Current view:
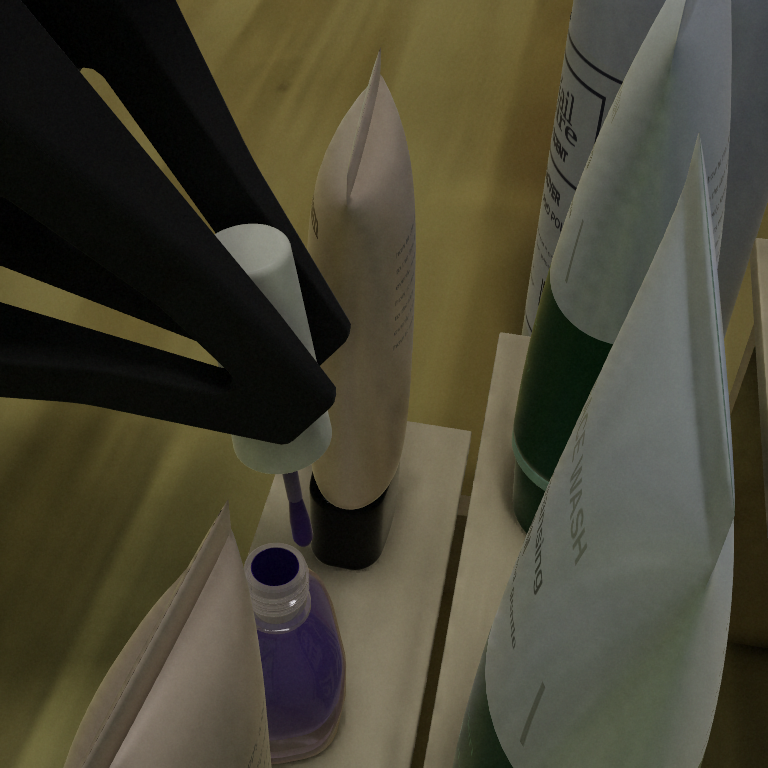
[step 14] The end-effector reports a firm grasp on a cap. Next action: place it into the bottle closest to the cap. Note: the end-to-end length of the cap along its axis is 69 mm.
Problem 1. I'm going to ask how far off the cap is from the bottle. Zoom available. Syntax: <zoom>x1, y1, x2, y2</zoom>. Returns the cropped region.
<zoom>180, 410, 410, 640</zoom>
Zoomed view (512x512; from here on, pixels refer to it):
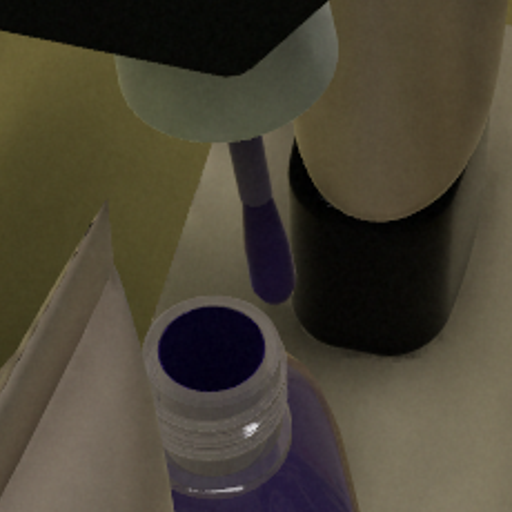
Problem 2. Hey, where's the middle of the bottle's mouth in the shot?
[211, 347]
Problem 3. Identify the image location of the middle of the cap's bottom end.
[276, 291]
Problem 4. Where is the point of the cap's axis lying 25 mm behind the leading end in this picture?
[234, 88]
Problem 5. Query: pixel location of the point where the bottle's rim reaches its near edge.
[212, 390]
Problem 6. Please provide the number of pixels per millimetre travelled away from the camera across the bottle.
9.3
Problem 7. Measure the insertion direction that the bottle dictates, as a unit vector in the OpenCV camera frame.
[-0.03, 0.72, 0.70]
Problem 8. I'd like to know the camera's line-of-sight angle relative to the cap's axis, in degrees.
41°
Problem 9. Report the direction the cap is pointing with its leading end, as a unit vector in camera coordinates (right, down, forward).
[0.09, 0.73, 0.67]
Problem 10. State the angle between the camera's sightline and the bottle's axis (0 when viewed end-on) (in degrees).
37°
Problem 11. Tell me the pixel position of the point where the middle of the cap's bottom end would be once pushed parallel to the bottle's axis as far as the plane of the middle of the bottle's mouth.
[277, 334]
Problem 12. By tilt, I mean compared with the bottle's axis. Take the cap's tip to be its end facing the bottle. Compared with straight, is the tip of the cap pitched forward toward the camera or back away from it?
The tip is pitched forward toward the camera.
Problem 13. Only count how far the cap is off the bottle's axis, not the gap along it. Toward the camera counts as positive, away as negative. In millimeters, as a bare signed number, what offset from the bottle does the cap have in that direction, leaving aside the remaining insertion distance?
-1.1
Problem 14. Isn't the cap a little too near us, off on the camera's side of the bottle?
No
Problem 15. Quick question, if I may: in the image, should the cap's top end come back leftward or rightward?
It should come back 7° rightward.
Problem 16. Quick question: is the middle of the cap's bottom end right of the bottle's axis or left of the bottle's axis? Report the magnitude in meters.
right, 0.0057 m
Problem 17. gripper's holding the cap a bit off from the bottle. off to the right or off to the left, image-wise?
to the right
